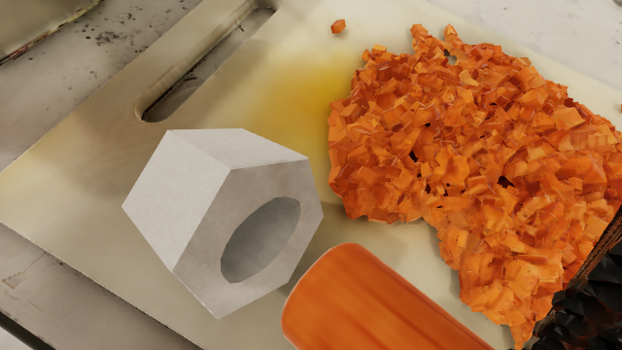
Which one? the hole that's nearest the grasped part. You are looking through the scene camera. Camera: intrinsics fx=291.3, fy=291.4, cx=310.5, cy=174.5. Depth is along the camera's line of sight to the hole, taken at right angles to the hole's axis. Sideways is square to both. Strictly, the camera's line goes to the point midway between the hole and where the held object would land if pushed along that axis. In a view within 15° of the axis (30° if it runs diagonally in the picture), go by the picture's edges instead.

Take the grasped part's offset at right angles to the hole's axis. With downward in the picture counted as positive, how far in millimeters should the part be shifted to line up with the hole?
-0.6 mm
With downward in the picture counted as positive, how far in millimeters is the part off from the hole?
+0.6 mm
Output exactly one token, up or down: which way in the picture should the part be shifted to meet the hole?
up
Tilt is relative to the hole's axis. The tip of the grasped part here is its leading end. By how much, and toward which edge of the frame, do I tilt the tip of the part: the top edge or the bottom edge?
2.2° toward the bottom edge
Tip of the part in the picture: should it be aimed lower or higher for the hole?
lower
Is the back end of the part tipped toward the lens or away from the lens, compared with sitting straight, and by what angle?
Away from the lens, 7.8°
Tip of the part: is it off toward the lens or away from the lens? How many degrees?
Toward the lens, 7.8°
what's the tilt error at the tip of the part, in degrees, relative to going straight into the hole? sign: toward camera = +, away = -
+7.8°
